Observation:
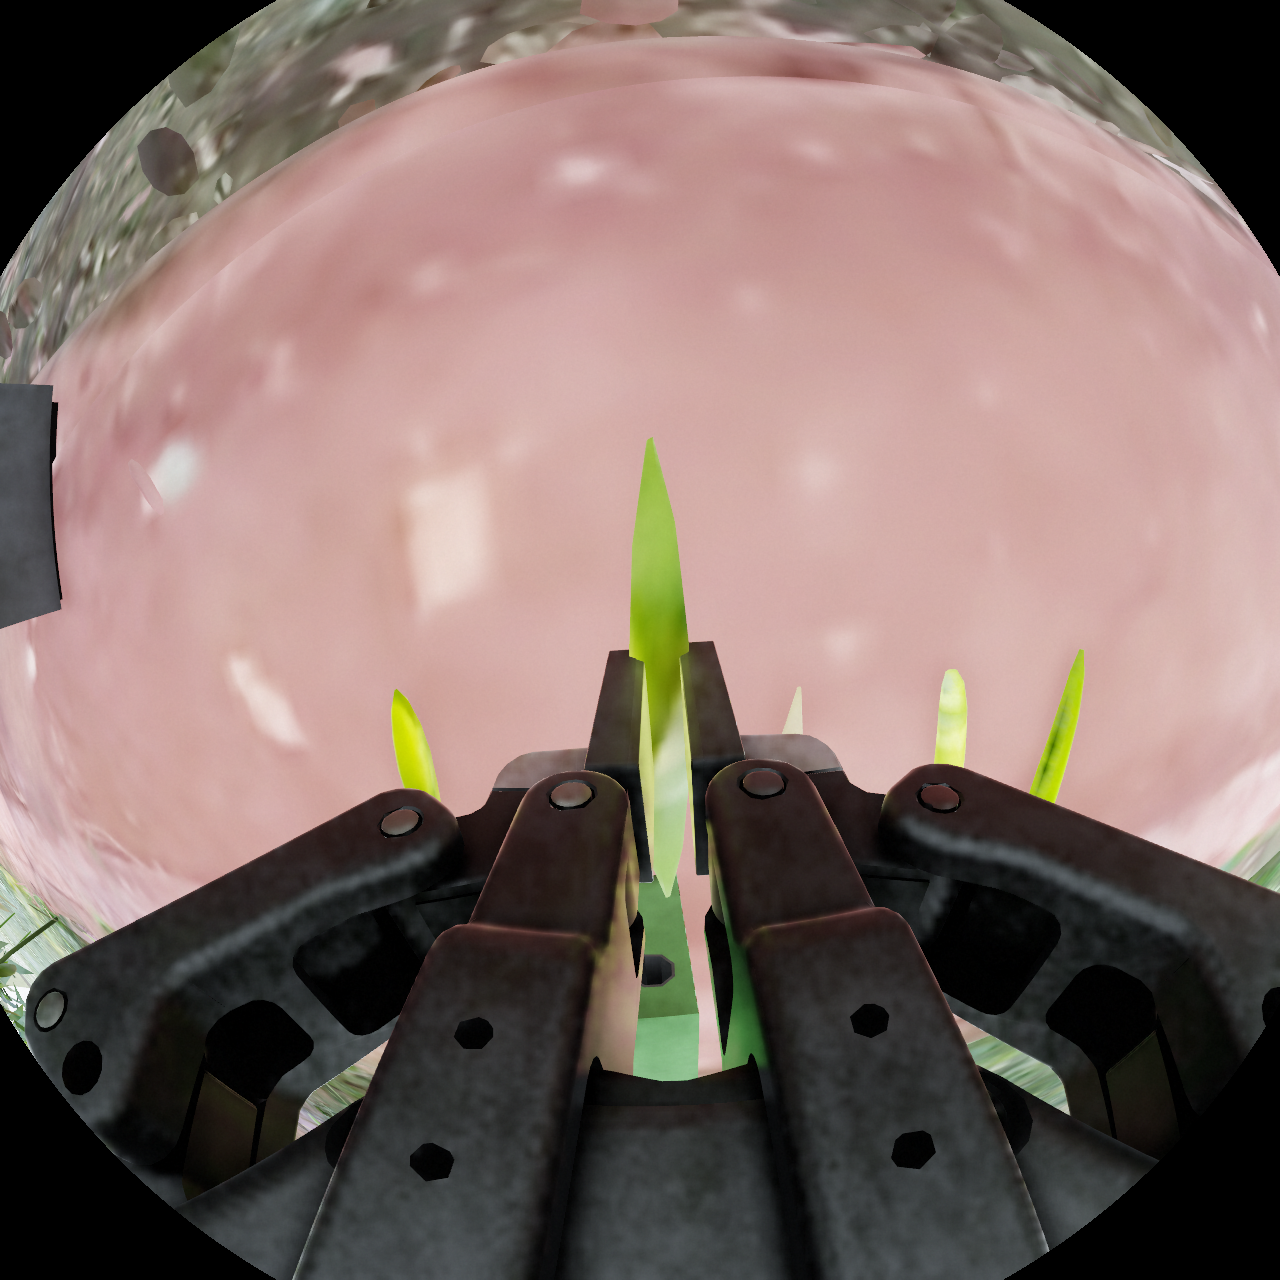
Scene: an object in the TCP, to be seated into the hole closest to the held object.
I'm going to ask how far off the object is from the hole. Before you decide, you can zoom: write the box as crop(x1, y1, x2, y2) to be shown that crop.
crop(500, 770, 800, 1070)
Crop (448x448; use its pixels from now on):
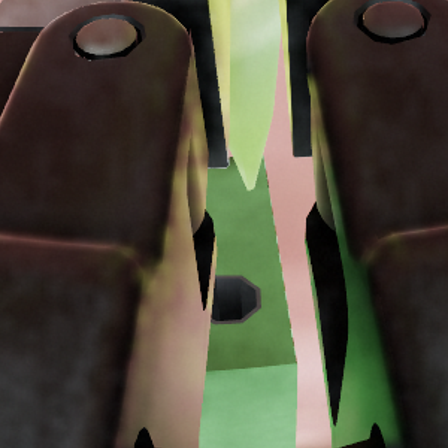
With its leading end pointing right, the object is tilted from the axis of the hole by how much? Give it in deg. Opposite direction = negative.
-1
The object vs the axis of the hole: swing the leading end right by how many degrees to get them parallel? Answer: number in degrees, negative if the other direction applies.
1
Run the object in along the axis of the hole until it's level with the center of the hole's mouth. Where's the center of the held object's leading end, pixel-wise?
[256, 320]
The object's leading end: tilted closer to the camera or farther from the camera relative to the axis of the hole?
farther
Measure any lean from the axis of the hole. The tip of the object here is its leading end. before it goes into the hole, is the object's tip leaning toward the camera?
no
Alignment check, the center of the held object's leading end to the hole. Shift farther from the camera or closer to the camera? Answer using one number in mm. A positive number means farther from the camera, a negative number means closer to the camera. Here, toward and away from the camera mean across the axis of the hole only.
5.9
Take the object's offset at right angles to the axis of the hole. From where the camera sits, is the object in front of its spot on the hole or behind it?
in front
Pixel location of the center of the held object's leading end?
[250, 189]
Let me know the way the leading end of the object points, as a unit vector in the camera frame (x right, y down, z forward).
[0.05, 0.96, 0.28]
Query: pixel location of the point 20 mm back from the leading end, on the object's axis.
[246, 91]
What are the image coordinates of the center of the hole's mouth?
[226, 299]
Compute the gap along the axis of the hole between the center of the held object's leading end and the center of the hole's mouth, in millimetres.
35.5
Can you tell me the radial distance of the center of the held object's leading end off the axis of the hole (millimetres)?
7.9
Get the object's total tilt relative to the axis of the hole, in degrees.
2
